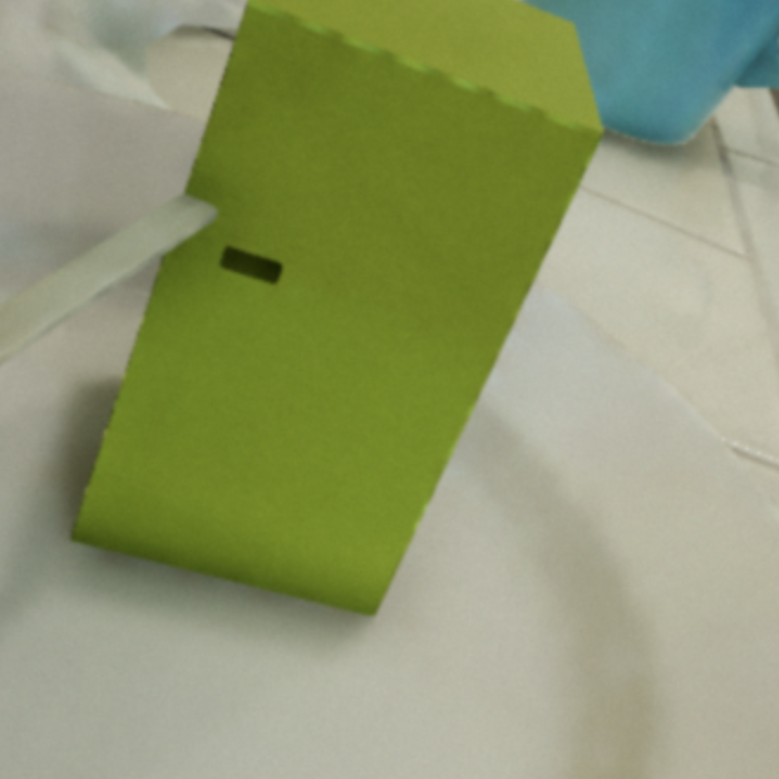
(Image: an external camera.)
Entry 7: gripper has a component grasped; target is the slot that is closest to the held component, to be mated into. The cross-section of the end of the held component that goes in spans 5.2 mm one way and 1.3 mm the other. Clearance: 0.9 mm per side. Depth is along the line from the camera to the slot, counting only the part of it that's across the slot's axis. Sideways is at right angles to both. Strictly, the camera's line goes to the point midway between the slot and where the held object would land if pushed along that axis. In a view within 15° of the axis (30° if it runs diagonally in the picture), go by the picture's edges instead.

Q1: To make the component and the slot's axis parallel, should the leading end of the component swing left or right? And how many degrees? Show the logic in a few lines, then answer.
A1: Leading end at (199, 205)
30 mm back along its center line: (47, 300)
If it were straight, that would be at (151, 345)
The difference has a component of 113.2 px left
At about 11.47 px/mm, that's 113.2 / 11.47 = 9.9 mm
Its back end leans asin(9.9 / 30) = 19° that way, so its leading end points right
Final answer: 19° left

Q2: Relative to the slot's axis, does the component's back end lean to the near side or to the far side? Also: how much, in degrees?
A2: 2° to the near side

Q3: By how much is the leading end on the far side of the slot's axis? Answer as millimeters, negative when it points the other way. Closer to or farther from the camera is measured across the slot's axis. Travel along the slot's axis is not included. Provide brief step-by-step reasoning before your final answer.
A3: Leading end at (199, 205), slot at (251, 265)
Gap along the axis ≈ 1.3 mm
Pushed straight in, it lands at (201, 200)
Its miss has a component of 49.0 px to the near side
Scale that way ≈ 7.71 px/mm
Offset = 49.0 / 7.71 = 6.4 mm
Final answer: -6.4
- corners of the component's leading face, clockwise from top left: (181, 192), (220, 208), (218, 218), (179, 202)
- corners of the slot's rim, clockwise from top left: (225, 245), (284, 264), (276, 285), (218, 266)
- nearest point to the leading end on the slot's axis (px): (250, 270)
